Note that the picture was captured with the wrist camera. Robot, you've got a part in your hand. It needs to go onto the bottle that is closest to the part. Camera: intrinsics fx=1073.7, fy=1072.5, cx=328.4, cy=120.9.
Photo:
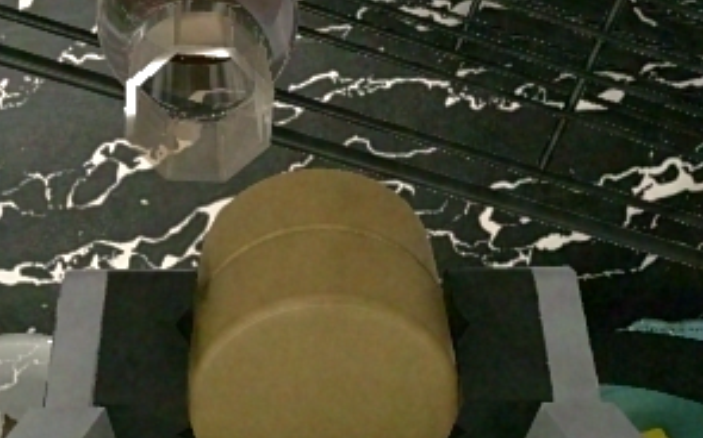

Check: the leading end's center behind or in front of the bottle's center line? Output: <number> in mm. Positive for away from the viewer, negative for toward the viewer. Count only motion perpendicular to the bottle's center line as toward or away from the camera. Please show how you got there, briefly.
Leading end at (316,266), bottle at (199,115)
Gap along the axis ≈ 36.5 mm
Pushed straight on, it lands at (292,152)
Its miss has a component of 47.3 px away from the viewer
Scale that way ≈ 5.9 px/mm
Offset = 47.3 / 5.9 = 8.0 mm
Answer: 8.0
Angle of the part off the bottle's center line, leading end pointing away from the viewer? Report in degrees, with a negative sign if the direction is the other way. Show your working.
If it were straight, the part would be seen about 30° from end-on
It's seen about 35° from end-on
Its tail end leans 35 - 30 = 5° away from the viewer, so its leading end points toward the viewer
Answer: -5
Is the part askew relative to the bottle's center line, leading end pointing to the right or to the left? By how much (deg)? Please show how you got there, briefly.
Leading end at (316,266)
20 mm back along its center line: (322,371)
If it were straight, that would be at (335,356)
The difference has a component of 14.2 px to the left
At about 9.08 px/mm, that's 14.2 / 9.08 = 1.6 mm
Its tail end leans asin(1.6 / 20) = 5° that way, so its leading end points to the right
Answer: 5° right
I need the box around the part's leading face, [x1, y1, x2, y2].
[200, 165, 432, 356]
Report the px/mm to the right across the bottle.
6.5
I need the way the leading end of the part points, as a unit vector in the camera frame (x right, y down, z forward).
[-0.04, -0.46, 0.89]
